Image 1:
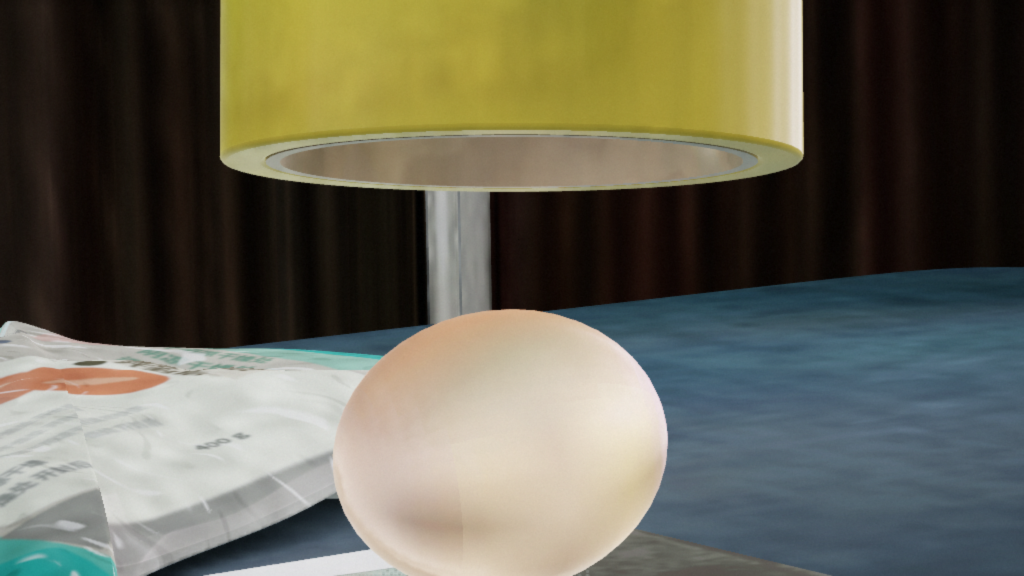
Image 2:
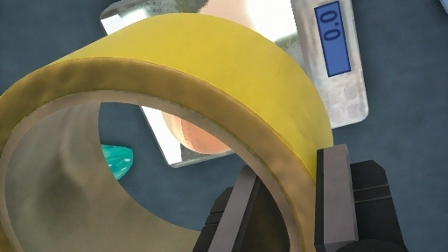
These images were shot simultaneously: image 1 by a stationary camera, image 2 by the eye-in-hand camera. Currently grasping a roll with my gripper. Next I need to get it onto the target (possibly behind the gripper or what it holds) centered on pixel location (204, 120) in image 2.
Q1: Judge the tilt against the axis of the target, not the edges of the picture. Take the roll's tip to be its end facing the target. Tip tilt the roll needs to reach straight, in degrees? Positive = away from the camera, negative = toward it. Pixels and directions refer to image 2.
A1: -2°
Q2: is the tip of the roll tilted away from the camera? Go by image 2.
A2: yes
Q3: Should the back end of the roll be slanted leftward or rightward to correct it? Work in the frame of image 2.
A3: It should be slanted rightward.
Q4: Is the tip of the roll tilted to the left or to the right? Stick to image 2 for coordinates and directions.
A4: The tip is tilted to the right.
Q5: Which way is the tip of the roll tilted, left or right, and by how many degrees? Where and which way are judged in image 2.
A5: Right, 10 degrees
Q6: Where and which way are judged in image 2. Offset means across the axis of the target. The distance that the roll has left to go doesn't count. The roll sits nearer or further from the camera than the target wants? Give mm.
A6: Nearer, 2.6 mm.
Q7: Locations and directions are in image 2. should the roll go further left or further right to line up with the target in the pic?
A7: further right
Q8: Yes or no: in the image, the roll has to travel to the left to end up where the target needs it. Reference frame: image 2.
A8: No
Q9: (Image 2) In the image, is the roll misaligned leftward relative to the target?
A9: Yes
